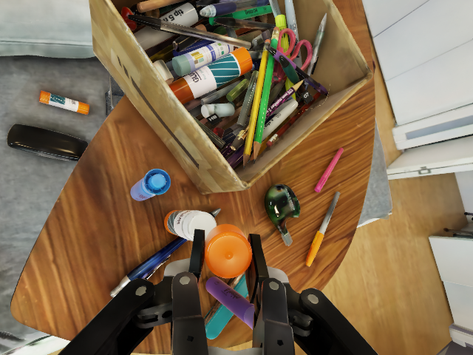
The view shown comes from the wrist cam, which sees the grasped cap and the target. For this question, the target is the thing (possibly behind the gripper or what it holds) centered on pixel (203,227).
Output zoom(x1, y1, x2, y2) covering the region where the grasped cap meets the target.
zoom(180, 190, 280, 290)
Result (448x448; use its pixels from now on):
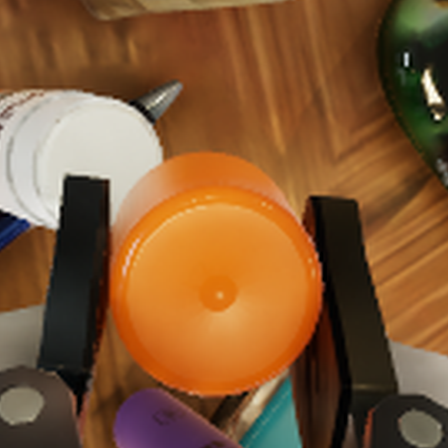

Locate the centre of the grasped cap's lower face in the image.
(204,243)

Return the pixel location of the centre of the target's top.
(103,167)

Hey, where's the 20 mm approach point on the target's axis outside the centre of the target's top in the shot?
(144,175)

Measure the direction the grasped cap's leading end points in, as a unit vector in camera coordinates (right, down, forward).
[-0.14, 0.00, 0.99]

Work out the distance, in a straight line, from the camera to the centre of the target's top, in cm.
20.7 cm

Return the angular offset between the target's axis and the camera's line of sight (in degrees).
20°

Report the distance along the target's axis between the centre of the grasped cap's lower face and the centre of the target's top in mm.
37.4 mm

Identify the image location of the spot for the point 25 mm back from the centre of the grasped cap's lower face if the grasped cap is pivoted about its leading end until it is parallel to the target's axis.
(283,267)

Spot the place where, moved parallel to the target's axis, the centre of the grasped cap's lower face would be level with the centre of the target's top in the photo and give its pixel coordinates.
(118,216)

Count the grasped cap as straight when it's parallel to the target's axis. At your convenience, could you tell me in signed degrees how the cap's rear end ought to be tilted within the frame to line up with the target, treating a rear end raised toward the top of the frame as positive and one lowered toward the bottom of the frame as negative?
+12°

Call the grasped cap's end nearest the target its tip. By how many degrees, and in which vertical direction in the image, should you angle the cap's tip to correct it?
12° down

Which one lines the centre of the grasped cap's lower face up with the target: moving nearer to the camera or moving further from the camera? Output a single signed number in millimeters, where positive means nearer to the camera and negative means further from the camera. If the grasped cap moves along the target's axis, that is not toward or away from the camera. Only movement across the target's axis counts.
+5.2

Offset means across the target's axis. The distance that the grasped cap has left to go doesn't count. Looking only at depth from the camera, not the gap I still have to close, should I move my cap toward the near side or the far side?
Toward the near side.

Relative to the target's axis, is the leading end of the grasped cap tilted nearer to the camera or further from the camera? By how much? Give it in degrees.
Further, 16°

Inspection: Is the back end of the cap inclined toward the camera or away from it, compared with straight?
The back end is inclined 16° toward the camera.

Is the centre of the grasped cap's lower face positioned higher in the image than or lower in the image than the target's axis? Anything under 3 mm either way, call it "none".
Lower
